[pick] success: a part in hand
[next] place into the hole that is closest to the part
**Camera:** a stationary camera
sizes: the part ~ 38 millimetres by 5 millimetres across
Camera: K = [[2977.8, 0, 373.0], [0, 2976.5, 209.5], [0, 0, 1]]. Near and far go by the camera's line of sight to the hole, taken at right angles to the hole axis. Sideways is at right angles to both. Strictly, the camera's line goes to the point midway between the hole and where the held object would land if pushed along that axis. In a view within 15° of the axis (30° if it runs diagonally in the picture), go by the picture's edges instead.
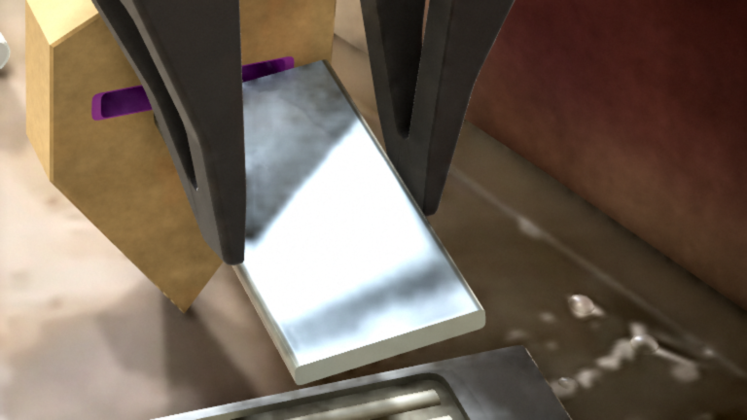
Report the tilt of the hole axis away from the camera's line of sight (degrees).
43°
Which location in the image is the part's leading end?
x=242, y=92
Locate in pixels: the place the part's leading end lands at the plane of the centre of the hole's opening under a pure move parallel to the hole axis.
x=241, y=91
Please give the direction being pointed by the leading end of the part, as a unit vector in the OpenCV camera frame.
[-0.37, -0.62, 0.69]
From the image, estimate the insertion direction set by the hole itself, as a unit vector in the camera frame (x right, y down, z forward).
[-0.38, -0.63, 0.68]
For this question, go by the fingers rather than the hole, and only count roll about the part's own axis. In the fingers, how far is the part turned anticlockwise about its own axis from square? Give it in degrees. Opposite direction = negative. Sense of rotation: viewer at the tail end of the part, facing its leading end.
5
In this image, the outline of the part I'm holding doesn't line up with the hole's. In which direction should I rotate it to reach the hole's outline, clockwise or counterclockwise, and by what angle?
Clockwise, 6°.
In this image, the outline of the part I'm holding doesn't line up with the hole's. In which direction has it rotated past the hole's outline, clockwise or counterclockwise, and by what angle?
Counterclockwise, 6°.
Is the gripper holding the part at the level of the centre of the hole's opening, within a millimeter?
Yes
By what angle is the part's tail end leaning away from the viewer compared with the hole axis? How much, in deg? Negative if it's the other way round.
-1
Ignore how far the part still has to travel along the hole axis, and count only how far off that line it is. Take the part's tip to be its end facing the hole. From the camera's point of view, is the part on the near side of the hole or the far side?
The far side.
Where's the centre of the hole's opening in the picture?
x=194, y=88
